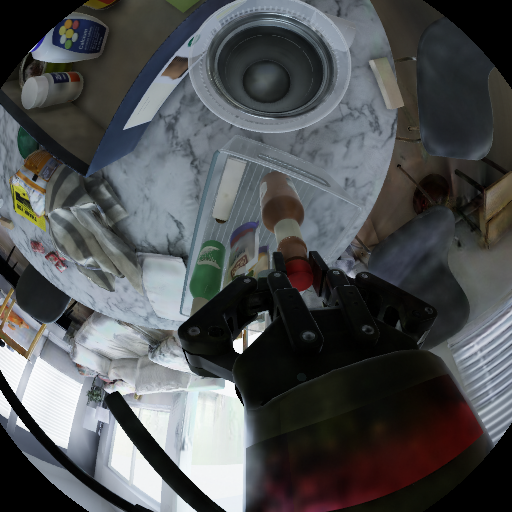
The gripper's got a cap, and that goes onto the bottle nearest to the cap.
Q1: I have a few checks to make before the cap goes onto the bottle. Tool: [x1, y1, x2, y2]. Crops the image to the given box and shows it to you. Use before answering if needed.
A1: [250, 220, 350, 320]
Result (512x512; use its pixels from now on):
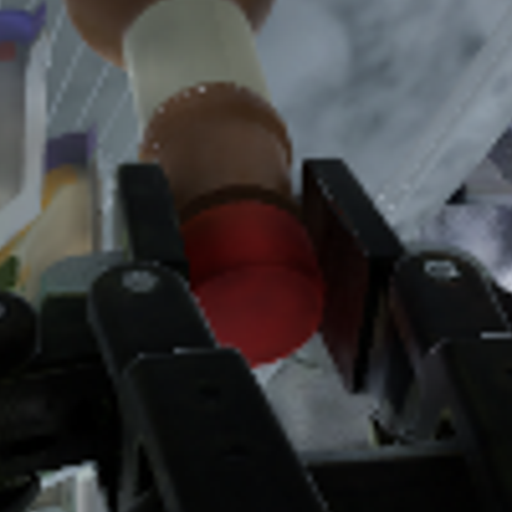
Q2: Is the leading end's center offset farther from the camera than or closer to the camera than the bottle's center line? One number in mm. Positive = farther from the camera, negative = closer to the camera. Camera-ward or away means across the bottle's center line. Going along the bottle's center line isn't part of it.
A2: 2
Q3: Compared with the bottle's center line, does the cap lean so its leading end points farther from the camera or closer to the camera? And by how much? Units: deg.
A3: Closer, 1°
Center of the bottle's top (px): (233, 239)
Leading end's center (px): (235, 261)
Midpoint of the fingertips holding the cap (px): (225, 216)
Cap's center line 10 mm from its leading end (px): (244, 308)
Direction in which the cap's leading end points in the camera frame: [0.00, -0.65, 0.76]
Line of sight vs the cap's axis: 46°
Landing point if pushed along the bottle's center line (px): (232, 248)
